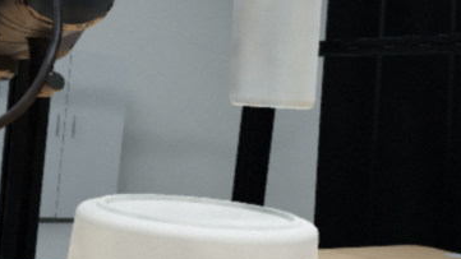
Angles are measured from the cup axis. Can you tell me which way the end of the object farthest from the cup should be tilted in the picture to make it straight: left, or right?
Right

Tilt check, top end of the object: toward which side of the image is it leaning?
Left

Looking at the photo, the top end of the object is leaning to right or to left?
left

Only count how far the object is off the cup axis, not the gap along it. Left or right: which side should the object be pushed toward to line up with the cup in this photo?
left

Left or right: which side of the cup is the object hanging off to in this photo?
right

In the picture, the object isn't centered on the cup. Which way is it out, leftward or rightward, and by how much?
Rightward, 16.3 mm

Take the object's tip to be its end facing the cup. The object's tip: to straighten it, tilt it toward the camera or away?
Toward, by 4°.

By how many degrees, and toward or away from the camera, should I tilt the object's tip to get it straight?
4 degrees, toward the camera.

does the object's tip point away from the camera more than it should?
yes

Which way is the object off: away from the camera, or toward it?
away

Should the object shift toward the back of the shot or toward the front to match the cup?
Toward the front

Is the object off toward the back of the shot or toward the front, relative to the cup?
Toward the back
